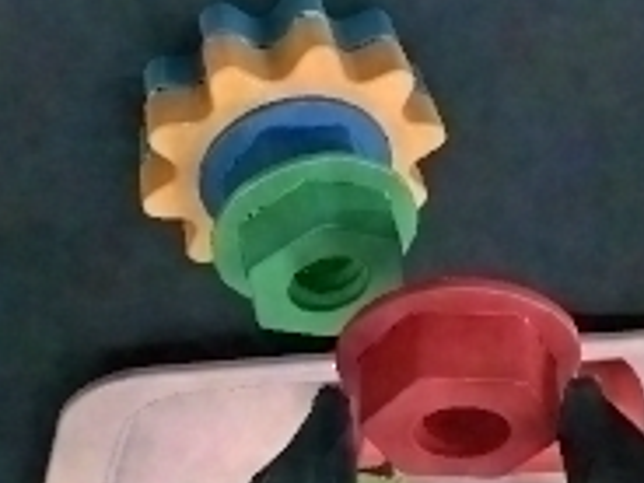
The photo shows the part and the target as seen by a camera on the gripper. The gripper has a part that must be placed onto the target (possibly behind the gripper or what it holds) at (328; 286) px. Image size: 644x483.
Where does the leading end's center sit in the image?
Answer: (457, 351)
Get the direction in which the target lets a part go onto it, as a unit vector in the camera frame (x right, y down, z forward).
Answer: [-0.24, -0.61, 0.76]
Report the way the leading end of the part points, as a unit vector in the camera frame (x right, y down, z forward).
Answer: [0.00, -0.66, 0.75]
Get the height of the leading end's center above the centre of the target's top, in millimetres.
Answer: 19.8 mm
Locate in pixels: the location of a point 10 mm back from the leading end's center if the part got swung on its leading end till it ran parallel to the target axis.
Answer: (478, 412)
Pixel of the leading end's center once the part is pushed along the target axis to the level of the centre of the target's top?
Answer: (420, 247)
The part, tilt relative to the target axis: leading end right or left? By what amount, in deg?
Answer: Right, 14°
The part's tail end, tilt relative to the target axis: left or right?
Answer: Left
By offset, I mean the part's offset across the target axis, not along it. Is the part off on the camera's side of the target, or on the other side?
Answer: the camera's side
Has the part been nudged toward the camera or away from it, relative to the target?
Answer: Toward it
